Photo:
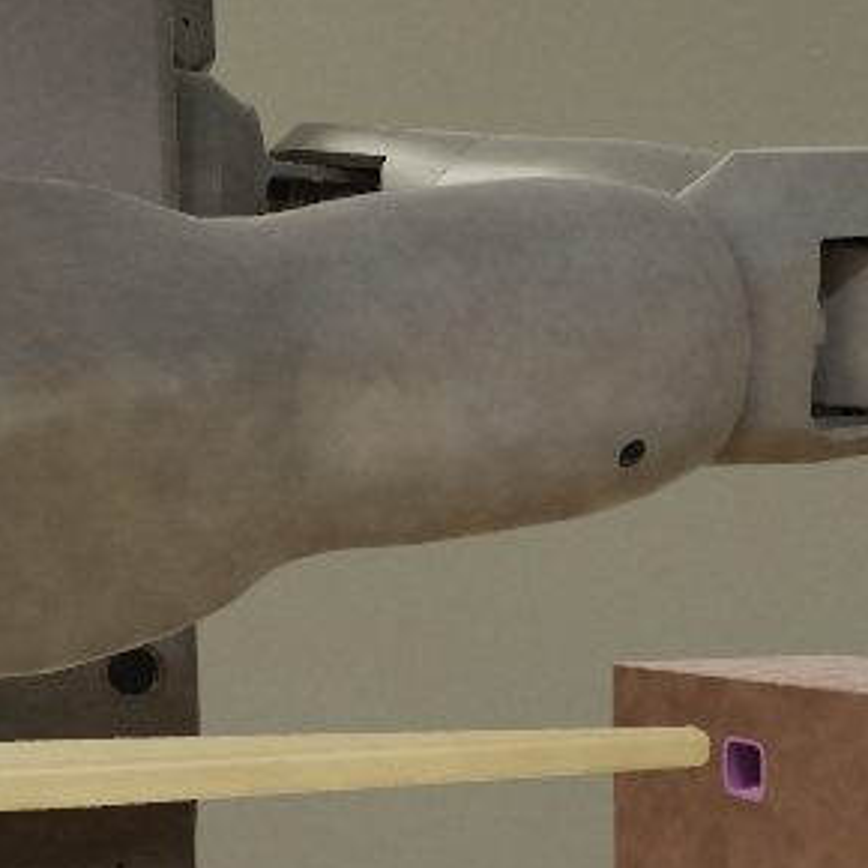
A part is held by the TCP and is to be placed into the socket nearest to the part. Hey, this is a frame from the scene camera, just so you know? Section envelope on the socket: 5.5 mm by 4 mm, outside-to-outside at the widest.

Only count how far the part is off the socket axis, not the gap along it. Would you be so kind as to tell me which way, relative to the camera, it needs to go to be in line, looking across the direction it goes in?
Away from the camera

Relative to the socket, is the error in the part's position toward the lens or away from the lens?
Toward the lens

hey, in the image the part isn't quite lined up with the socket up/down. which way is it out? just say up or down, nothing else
up

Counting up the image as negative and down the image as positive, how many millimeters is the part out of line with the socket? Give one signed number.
-1.9 mm

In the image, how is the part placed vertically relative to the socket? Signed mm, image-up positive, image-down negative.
+1.9 mm
